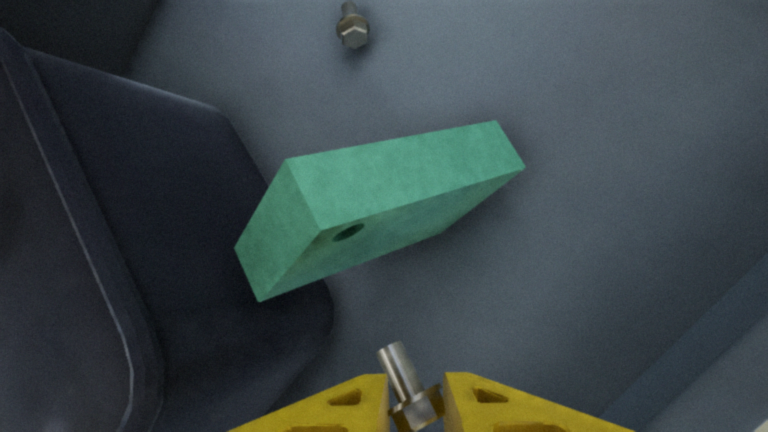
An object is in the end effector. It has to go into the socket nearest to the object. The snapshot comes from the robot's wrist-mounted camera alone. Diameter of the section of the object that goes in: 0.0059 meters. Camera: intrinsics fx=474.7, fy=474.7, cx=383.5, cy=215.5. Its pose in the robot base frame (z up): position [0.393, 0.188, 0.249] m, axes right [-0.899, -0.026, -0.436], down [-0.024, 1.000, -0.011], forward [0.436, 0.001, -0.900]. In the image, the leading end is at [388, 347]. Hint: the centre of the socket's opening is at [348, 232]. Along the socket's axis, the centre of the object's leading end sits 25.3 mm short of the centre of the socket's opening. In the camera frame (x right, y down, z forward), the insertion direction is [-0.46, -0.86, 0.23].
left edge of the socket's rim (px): [331, 241]
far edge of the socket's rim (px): [350, 236]
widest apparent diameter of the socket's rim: 37 px
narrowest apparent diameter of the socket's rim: 9 px
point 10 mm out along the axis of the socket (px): [369, 273]
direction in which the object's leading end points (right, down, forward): [-0.44, -0.82, 0.36]
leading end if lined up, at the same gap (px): [403, 339]
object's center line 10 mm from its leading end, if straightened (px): [410, 392]
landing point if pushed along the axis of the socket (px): [335, 242]
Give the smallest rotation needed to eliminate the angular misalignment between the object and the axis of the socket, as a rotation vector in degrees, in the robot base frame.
[-6, -4, -3]
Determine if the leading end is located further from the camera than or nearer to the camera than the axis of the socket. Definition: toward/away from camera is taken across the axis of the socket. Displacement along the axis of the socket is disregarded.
further
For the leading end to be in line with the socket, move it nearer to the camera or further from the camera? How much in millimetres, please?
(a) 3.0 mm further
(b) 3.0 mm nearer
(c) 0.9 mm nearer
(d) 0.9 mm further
b
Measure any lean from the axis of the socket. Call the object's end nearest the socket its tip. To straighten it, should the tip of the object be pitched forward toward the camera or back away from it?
The tip should be pitched forward toward the camera.
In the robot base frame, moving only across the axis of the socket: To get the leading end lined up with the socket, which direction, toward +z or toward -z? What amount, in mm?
+z, 1.0 mm
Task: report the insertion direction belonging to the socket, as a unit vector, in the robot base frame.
[0.54, -0.84, 0.00]
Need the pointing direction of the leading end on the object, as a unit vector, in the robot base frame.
[0.57, -0.81, -0.13]
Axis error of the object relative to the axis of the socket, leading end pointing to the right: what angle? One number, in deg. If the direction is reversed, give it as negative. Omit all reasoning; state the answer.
+1
